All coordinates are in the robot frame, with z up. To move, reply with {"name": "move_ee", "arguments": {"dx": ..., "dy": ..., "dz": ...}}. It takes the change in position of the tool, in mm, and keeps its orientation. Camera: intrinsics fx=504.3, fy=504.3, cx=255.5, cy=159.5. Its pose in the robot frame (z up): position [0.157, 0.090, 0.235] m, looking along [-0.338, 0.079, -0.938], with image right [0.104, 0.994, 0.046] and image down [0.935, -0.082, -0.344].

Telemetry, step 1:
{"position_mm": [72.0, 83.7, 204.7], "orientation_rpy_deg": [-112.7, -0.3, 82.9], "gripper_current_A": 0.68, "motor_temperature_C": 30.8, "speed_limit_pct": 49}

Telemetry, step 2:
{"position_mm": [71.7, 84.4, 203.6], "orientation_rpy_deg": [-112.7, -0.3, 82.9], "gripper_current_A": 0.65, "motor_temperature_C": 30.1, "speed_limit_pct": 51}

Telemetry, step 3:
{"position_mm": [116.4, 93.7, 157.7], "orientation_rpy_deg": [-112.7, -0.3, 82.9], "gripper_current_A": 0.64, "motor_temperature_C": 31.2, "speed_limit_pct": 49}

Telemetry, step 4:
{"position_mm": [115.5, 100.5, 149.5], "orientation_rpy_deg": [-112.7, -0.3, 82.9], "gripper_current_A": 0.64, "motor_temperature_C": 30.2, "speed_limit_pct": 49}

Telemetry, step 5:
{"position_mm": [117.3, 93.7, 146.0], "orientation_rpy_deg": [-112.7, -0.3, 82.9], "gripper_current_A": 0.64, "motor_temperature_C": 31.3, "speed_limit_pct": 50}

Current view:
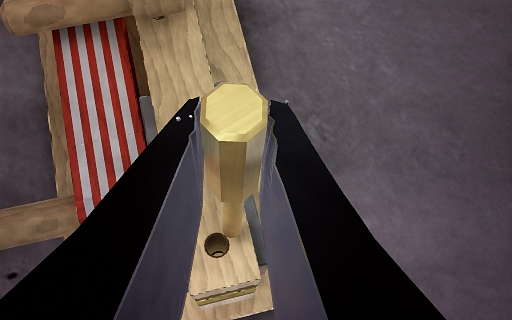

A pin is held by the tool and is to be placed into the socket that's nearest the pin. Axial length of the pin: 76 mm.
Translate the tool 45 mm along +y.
{"name": "move_ee", "arguments": {"dx": 0.0, "dy": 45.0, "dz": 0.0}}
